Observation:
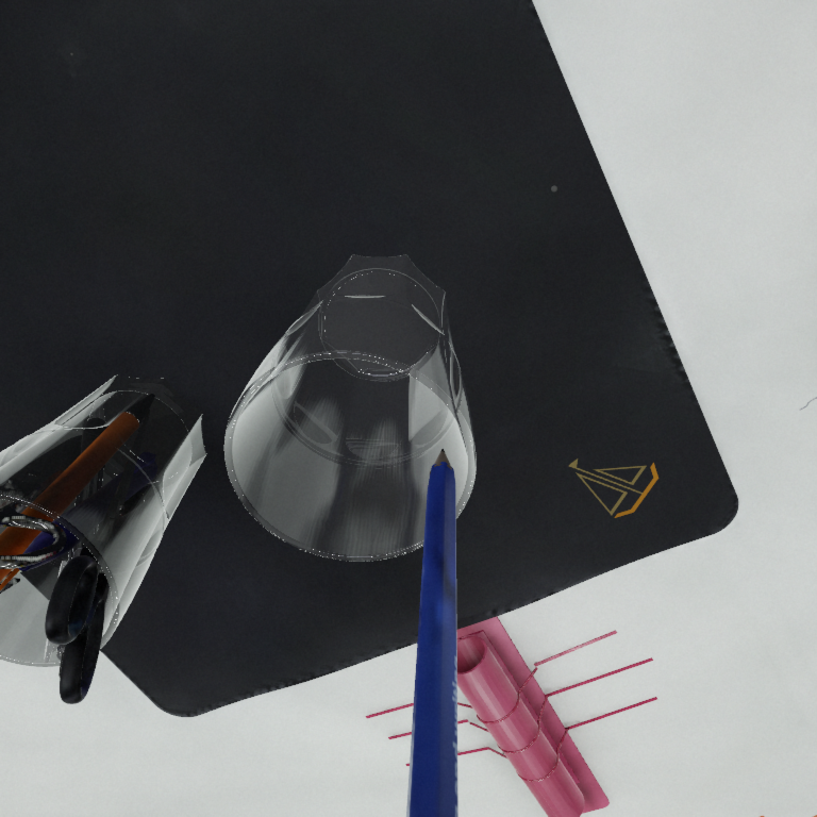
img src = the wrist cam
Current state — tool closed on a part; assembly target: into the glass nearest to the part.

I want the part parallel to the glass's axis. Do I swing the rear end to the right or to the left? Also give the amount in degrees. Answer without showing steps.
Right, 1 deg
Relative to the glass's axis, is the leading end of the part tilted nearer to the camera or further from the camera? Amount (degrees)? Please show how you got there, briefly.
Leading end at (442, 449)
50 mm back along its center line: (439, 542)
If it were straight, that would be at (439, 563)
The difference has a component of 20.1 px nearer to the camera
At about 3.26 px/mm, that's 20.1 / 3.26 = 6.2 mm
Its rear end leans asin(6.2 / 50) = 7° that way, so its leading end points further from the camera
Answer: Further, 7 deg
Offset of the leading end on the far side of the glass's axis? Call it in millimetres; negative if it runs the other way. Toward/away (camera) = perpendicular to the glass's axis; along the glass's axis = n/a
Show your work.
Leading end at (442, 449), glass at (349, 466)
Gap along the axis ≈ 2.7 mm
Pushed straight in, it lands at (442, 444)
Its miss has a component of 33.2 px nearer to the camera
Scale that way ≈ 2.74 px/mm
Offset = 33.2 / 2.74 = 12.1 mm
Answer: -12.1
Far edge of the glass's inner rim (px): (341, 556)
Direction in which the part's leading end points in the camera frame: [0.05, -0.39, 0.92]
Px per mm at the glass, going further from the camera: 2.7
